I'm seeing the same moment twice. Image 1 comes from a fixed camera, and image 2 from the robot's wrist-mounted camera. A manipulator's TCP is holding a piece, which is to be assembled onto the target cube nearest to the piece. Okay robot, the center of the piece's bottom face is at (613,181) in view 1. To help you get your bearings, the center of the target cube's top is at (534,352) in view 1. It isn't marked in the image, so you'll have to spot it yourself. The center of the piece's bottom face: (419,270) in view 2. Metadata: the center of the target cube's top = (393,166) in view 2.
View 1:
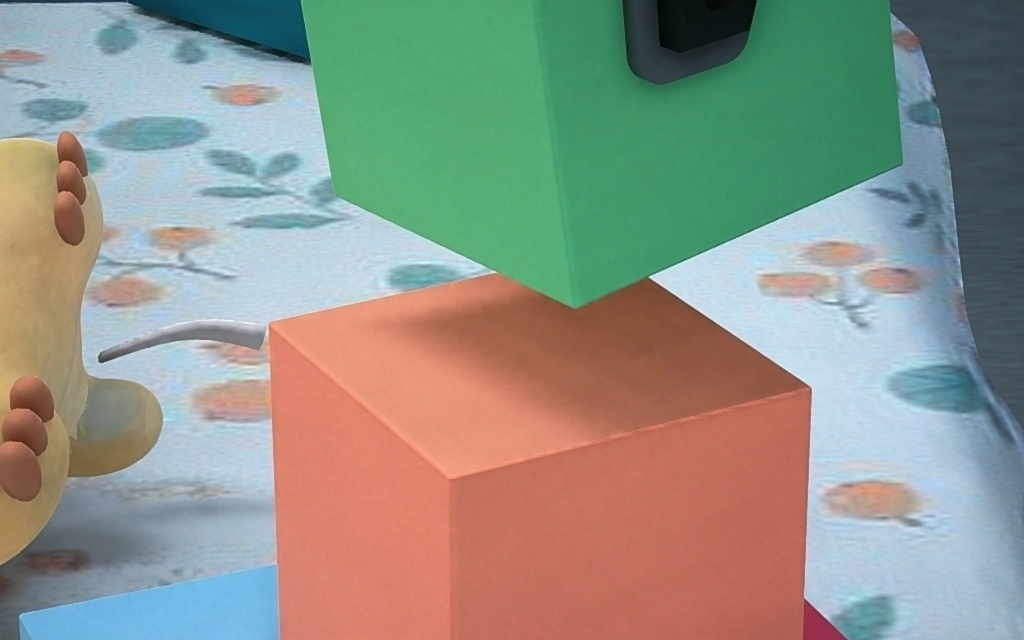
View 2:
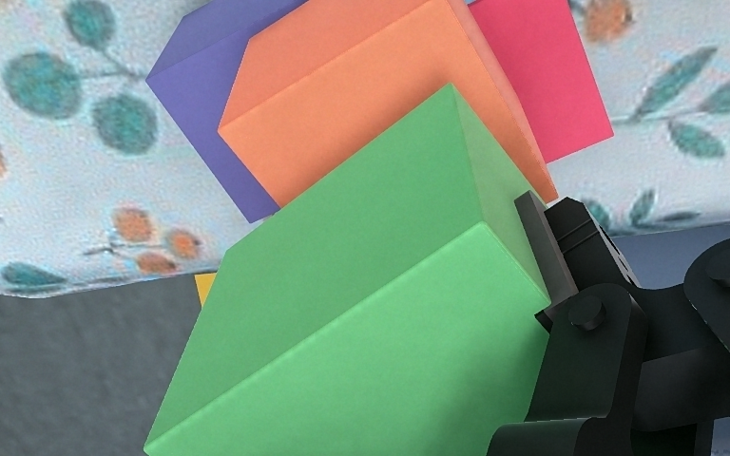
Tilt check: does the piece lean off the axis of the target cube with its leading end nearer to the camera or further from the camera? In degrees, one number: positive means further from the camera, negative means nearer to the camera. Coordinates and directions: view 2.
8

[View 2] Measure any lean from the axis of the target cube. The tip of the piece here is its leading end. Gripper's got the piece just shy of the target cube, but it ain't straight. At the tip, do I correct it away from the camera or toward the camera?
Toward

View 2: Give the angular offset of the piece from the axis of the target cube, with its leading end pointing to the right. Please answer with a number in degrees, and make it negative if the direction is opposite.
1

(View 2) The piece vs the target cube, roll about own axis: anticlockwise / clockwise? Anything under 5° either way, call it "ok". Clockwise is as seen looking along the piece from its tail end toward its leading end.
Anticlockwise

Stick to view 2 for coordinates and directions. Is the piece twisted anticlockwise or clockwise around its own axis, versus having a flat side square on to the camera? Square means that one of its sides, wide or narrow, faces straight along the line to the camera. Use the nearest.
Anticlockwise

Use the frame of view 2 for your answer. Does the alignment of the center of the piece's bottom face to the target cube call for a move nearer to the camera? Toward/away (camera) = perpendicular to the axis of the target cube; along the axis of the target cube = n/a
Yes

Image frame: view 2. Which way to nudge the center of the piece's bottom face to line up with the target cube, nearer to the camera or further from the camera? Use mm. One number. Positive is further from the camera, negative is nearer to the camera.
-13.8

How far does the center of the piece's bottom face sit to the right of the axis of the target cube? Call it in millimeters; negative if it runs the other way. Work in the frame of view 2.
4.6

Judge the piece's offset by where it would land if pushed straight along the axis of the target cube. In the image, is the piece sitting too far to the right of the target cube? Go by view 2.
Yes

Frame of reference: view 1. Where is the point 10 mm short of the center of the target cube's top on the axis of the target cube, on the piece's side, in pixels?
(534,299)

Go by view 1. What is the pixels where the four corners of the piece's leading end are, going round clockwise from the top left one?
(333,196), (647,70), (905,165), (574,310)

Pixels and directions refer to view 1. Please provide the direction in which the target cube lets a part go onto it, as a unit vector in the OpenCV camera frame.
[0.00, 0.91, 0.41]

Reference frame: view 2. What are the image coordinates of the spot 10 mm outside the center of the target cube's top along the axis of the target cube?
(394,184)

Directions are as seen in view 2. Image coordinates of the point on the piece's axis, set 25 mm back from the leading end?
(422,326)

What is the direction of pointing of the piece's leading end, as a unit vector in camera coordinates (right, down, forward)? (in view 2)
[0.04, -0.46, 0.89]

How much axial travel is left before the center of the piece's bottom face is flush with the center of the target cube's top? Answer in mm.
30.0 mm

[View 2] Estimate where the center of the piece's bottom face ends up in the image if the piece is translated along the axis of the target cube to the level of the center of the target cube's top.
(412,206)

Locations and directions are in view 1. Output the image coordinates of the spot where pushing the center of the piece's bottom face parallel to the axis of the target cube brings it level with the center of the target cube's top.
(611,340)
